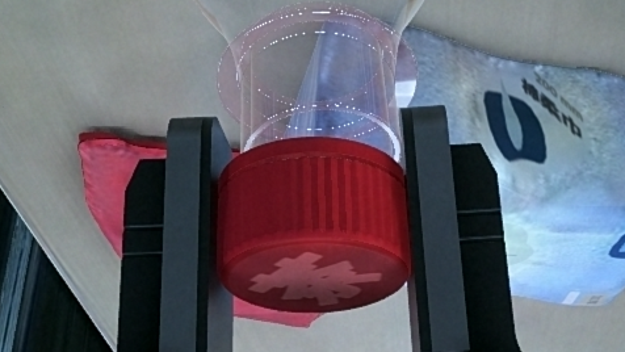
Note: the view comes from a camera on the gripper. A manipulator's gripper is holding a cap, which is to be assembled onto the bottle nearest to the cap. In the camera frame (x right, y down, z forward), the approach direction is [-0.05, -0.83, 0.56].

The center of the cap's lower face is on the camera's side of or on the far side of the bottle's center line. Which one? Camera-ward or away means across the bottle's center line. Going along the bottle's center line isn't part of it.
far side

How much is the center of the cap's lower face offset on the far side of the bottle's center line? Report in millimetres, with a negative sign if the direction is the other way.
+4.3

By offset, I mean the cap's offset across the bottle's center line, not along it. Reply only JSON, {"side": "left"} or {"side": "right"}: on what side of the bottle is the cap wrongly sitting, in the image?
{"side": "left"}

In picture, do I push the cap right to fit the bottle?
Yes

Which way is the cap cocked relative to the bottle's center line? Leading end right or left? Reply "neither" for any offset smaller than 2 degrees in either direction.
neither

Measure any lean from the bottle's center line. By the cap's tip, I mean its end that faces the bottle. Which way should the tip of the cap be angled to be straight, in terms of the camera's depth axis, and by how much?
Away from the camera, 6°

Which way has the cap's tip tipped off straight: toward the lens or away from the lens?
Toward the lens, by 6°.

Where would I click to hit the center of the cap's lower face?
(312, 186)

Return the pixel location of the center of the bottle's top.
(321, 157)

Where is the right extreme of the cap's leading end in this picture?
(406, 183)

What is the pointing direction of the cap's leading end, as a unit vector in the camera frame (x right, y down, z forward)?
[-0.03, -0.88, 0.47]

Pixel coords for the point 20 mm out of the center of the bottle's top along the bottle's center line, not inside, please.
(327, 270)

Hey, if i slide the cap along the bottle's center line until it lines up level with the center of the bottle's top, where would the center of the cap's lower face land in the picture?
(312, 174)
